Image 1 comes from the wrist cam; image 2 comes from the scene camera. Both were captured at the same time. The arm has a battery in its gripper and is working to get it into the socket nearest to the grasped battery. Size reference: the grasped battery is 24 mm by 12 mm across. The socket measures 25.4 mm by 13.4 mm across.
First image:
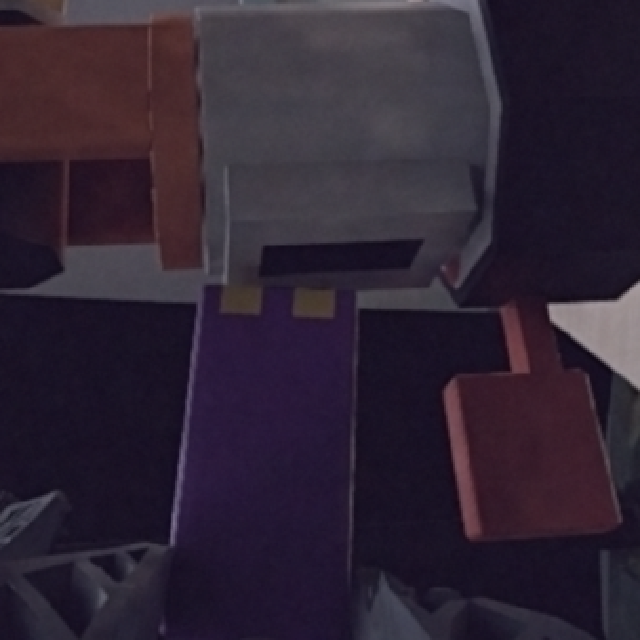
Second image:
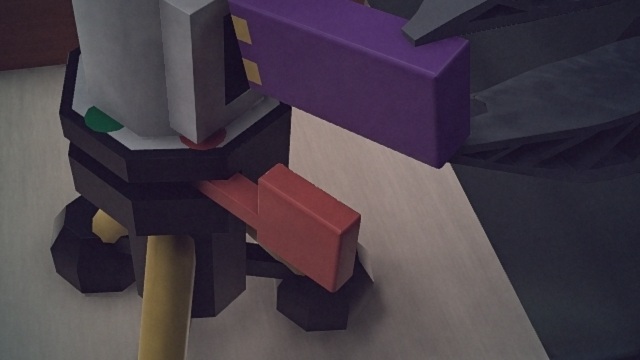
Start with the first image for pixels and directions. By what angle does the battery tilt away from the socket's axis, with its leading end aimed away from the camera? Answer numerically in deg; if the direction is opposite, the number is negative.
2
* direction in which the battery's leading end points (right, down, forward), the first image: [0.08, -0.88, 0.47]

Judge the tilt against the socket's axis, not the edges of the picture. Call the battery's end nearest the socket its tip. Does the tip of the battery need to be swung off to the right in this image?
No.
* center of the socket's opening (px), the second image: (244, 50)
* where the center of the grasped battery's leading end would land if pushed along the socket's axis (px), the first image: (278, 267)

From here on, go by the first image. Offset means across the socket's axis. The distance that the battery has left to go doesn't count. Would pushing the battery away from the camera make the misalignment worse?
Yes

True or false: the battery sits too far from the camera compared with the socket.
True
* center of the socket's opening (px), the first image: (339, 258)
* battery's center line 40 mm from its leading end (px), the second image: (414, 92)
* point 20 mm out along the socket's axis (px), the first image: (354, 384)

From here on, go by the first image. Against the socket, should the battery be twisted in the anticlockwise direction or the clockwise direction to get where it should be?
clockwise
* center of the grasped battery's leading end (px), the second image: (254, 30)
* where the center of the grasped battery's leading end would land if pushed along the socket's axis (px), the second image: (236, 20)

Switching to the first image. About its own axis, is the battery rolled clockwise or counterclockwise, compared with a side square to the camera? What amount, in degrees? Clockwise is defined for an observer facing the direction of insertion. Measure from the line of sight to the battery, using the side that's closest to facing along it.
counterclockwise, 5 deg
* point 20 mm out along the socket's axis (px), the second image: (314, 90)

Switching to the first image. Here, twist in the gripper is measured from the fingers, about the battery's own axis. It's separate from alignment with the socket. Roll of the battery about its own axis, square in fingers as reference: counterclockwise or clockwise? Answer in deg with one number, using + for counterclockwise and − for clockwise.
8
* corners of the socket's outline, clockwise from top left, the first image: (261, 245), (427, 237), (410, 270), (257, 277)

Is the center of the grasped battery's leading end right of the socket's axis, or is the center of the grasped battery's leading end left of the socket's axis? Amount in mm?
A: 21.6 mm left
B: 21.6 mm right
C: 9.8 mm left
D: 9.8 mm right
C
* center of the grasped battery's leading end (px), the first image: (281, 298)
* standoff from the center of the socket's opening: 5.2 mm

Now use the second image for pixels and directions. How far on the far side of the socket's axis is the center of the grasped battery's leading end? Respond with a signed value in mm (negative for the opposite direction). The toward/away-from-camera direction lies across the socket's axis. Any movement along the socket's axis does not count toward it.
-8.6

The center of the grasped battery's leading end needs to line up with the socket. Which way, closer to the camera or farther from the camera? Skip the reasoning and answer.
farther
